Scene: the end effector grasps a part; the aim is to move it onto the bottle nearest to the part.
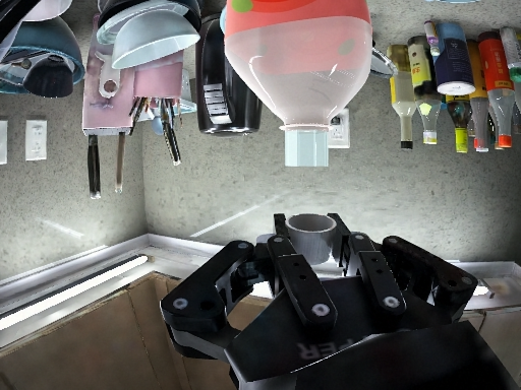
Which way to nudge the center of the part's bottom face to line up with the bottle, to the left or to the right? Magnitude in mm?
Left, 3.3 mm
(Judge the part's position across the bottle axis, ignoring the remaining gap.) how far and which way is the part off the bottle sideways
3.3 mm right
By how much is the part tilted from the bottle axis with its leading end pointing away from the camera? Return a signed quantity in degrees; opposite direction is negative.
-9
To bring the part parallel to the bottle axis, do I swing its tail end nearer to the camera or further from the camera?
Nearer
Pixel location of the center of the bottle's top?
(306,165)
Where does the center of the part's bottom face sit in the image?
(310,221)
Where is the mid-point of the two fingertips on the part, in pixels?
(304,226)
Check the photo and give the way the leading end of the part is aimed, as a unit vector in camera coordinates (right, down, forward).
[-0.01, -0.96, -0.29]
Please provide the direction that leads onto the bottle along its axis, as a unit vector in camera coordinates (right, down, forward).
[-0.01, -0.99, -0.14]
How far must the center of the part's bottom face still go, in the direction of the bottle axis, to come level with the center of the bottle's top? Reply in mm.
34.2 mm
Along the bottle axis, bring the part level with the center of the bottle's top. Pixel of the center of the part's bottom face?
(312,166)
